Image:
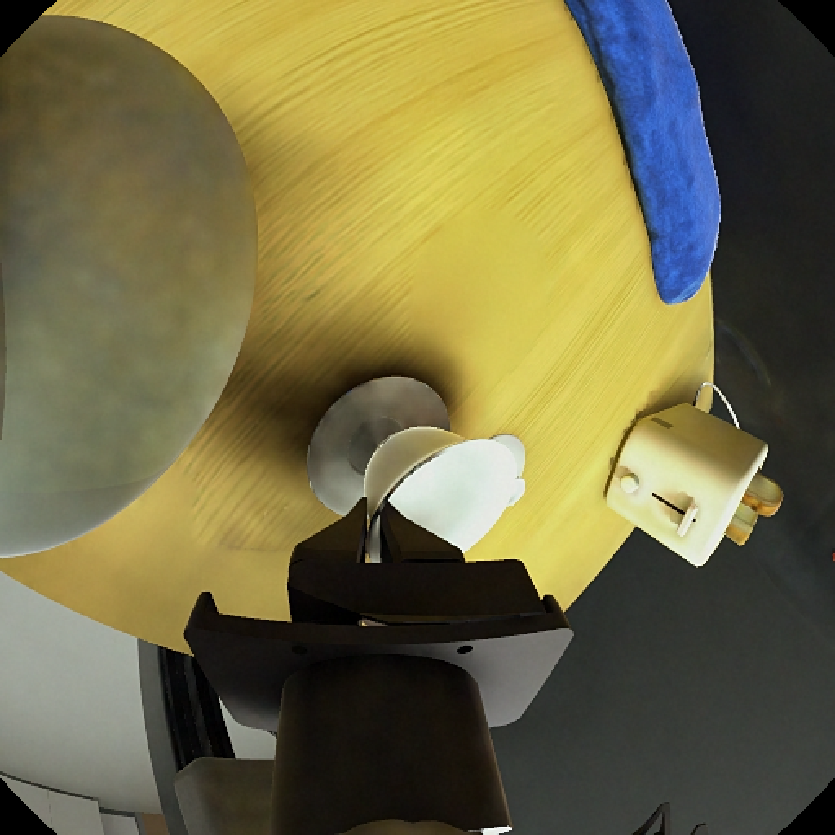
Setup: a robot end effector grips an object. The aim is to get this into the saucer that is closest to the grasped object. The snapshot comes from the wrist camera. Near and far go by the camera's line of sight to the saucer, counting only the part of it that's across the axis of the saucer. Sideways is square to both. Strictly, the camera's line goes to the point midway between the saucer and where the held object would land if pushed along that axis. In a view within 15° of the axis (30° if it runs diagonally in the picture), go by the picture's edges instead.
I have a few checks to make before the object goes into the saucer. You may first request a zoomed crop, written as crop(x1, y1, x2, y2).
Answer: crop(220, 300, 520, 600)
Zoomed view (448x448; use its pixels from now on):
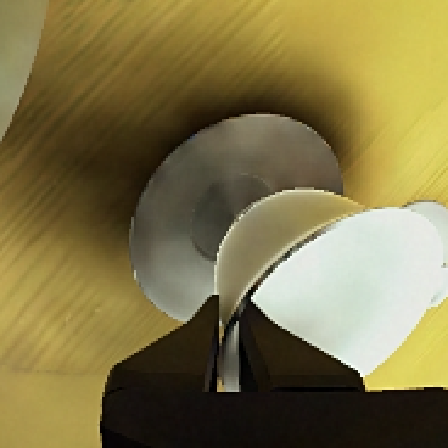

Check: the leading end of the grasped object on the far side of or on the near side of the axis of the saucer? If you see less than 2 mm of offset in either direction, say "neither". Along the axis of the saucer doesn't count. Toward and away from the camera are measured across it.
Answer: Far side

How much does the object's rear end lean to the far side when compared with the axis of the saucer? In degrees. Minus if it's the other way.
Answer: 5

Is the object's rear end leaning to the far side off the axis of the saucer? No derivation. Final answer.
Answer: Yes

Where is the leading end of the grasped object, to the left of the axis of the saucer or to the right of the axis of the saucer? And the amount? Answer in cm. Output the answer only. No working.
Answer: 0.45 cm right
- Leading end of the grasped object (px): (267, 234)
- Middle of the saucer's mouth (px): (246, 229)
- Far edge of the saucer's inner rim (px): (299, 282)
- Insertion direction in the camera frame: [-0.50, -0.39, 0.77]
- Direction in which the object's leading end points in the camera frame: [-0.50, -0.48, 0.72]
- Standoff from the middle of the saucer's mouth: 0.28 cm
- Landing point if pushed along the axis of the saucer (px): (263, 230)
